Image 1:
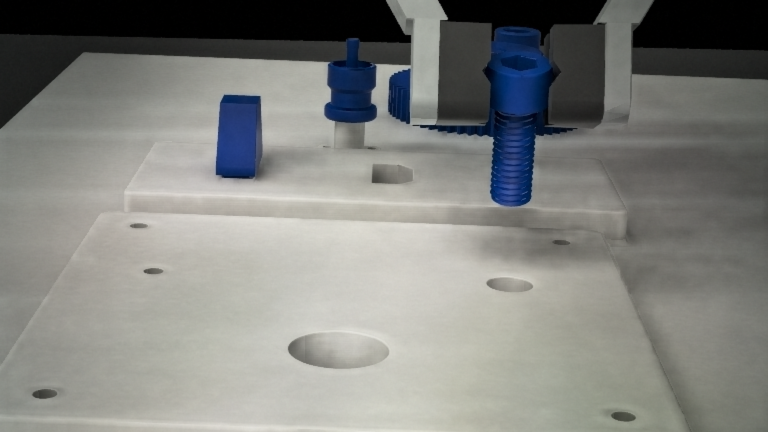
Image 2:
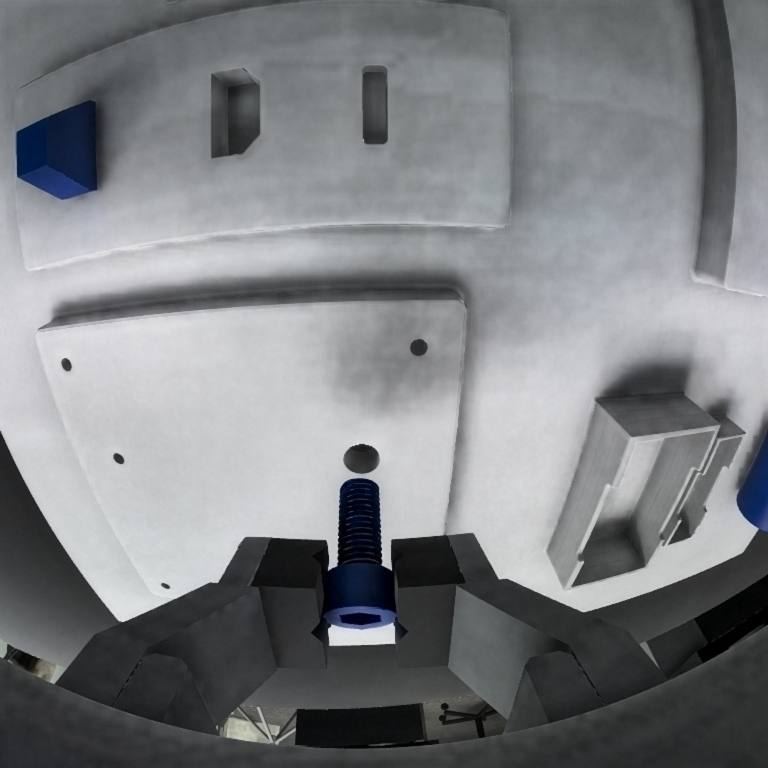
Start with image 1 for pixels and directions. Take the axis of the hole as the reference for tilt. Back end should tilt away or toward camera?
away

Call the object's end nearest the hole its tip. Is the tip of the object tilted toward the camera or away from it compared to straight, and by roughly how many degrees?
Away from the camera, 11°

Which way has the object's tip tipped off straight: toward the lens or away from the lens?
Away from the lens, by 11°.

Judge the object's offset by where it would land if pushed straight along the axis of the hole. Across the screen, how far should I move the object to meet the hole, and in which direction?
1 mm to the right

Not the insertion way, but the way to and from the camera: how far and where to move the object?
5 mm closer to the camera

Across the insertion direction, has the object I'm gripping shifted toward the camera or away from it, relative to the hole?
It has shifted away from the camera.
